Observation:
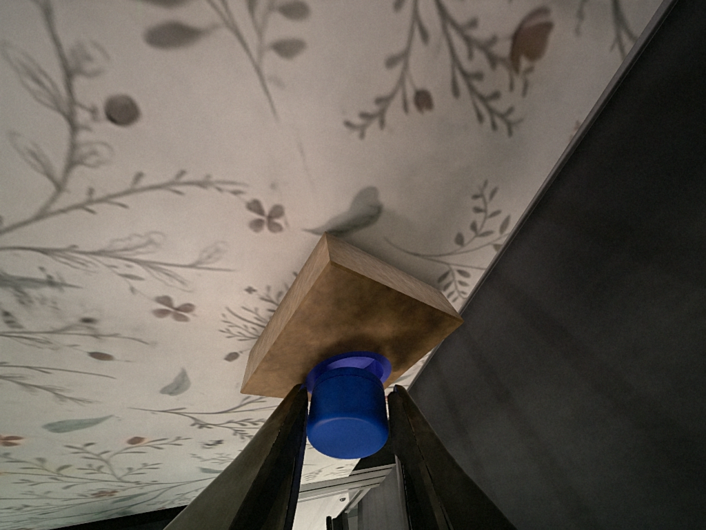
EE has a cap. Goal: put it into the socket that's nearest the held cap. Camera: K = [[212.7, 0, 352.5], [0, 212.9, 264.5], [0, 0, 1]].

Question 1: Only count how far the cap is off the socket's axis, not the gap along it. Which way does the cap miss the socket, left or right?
left
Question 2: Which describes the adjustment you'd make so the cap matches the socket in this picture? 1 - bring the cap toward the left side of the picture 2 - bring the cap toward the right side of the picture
2
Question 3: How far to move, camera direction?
2 mm away from the camera.
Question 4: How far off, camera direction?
2 mm too close to the camera.
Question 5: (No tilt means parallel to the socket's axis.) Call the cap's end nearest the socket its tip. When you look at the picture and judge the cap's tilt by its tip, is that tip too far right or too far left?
The tip is too far right.
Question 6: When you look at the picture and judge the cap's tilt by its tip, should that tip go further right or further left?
The tip should go further left.
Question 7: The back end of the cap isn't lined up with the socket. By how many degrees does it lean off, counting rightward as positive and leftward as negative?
-10°
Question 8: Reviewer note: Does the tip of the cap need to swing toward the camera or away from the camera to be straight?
The tip needs to swing 11° toward the camera.
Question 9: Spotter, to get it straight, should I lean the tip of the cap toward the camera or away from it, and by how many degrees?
Toward the camera, 11°
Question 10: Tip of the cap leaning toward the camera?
No
